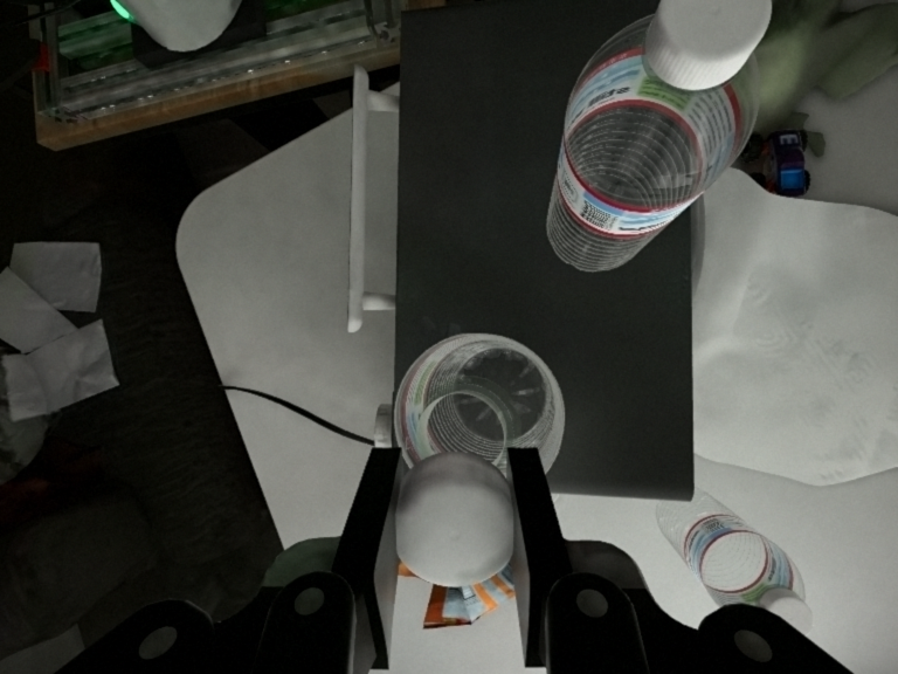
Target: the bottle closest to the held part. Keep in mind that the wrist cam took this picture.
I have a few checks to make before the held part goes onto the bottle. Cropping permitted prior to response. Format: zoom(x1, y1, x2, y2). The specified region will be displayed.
zoom(370, 360, 670, 660)
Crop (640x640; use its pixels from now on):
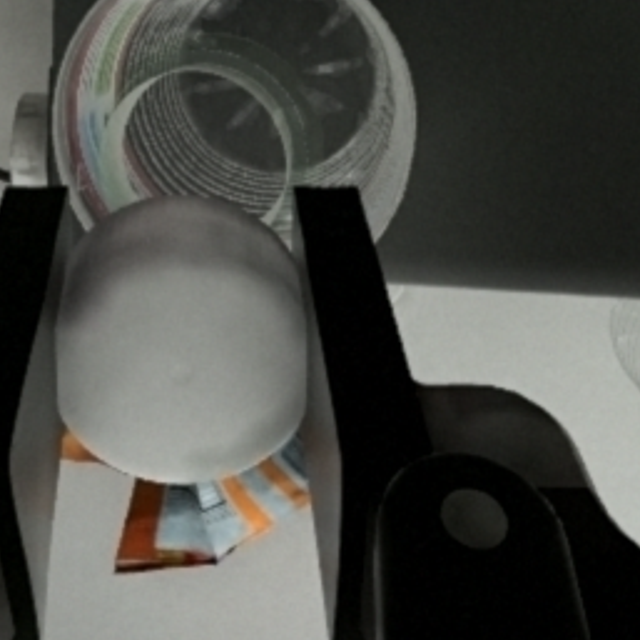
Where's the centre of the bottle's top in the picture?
[202, 153]
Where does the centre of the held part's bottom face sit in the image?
[181, 307]
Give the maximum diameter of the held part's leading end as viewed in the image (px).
249
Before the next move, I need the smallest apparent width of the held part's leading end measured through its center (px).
219
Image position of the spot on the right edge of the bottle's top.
[307, 156]
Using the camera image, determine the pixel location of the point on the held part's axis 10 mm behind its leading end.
[181, 369]
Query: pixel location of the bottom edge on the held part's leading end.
[181, 414]
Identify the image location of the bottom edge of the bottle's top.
[203, 258]
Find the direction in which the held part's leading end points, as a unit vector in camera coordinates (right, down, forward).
[0.02, -0.24, 0.97]
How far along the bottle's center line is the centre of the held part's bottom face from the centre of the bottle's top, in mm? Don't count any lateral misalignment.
Can't tell exactly when looking along the axis: roughly 23 to 37 mm. A look from the side would help.
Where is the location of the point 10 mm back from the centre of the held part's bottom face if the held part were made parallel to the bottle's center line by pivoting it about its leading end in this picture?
[165, 340]
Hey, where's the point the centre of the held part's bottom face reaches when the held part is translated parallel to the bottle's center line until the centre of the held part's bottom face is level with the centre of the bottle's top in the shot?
[211, 247]
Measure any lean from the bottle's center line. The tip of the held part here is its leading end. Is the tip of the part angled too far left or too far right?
Too far left
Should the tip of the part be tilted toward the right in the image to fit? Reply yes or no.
yes
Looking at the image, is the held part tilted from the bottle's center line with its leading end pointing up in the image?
Yes
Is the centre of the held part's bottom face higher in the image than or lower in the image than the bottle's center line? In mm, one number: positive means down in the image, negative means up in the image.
12.6
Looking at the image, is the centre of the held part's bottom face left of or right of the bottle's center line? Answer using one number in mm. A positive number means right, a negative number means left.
1.2
